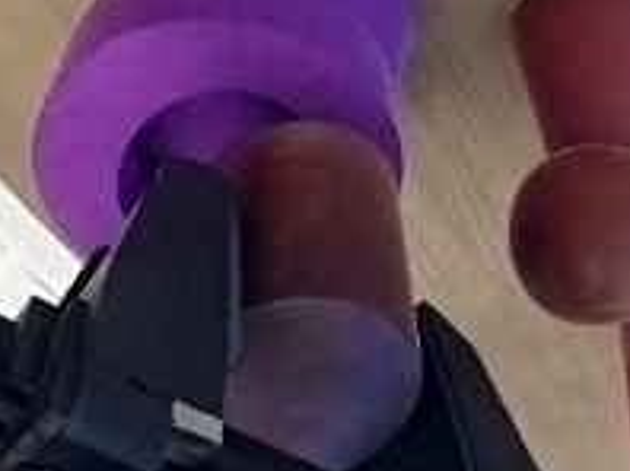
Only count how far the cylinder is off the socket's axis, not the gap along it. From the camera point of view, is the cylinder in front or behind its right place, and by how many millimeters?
In front, 3.6 mm

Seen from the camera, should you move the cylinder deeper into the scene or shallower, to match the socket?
Deeper

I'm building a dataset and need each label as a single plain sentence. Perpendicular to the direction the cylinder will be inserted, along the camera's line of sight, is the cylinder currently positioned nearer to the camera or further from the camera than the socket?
It is positioned nearer to the camera.

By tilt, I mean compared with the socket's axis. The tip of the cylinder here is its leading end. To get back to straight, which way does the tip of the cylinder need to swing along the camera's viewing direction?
Toward the camera

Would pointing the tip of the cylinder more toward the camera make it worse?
No

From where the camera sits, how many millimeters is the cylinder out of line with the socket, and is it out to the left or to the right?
13.0 mm, to the right

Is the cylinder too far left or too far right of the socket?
right
